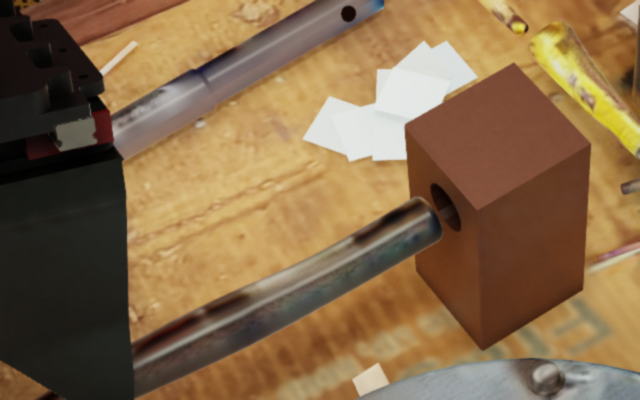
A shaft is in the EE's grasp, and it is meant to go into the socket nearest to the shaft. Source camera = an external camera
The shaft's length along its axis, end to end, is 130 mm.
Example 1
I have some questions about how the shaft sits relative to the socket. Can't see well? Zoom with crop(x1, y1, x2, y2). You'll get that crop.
crop(320, 110, 590, 380)
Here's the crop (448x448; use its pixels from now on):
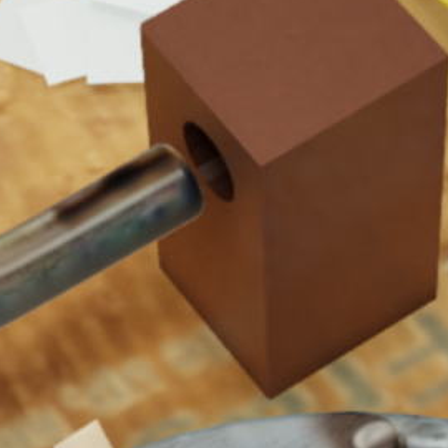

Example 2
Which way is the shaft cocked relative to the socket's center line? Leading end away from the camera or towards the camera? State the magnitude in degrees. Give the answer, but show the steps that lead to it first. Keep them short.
Leading end at (190, 174)
30 mm back along its center line: (34, 255)
If it were straight, that would be at (40, 262)
The difference has a component of 2.0 px away from the camera
At about 1.47 px/mm, that's 2.0 / 1.47 = 1.4 mm
Its back end leans asin(1.4 / 30) = 3° that way, so its leading end points towards the camera
Answer: Towards, 3 degrees

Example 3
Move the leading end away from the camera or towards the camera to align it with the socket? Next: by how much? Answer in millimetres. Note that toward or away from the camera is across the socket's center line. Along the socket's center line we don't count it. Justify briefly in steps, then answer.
Leading end at (190, 174), socket at (208, 161)
Gap along the axis ≈ 3.7 mm
Pushed straight in, it lands at (209, 163)
Its miss has a component of 0.6 px away from the camera
Scale that way ≈ 1.83 px/mm
Offset = 0.6 / 1.83 = 0.3 mm
Answer: Towards, 0.3 mm

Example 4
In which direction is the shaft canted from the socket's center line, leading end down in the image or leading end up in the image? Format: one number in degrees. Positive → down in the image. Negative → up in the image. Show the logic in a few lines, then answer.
Leading end at (190, 174)
30 mm back along its center line: (34, 255)
If it were straight, that would be at (40, 262)
The difference has a component of 8.8 px up in the image
At about 6.08 px/mm, that's 8.8 / 6.08 = 1.4 mm
Its back end leans asin(1.4 / 30) = 3° that way, so its leading end points down in the image
Answer: 3

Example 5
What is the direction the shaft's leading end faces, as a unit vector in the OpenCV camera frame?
[0.87, -0.44, 0.20]

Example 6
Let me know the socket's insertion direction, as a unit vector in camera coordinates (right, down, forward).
[0.84, -0.48, 0.25]
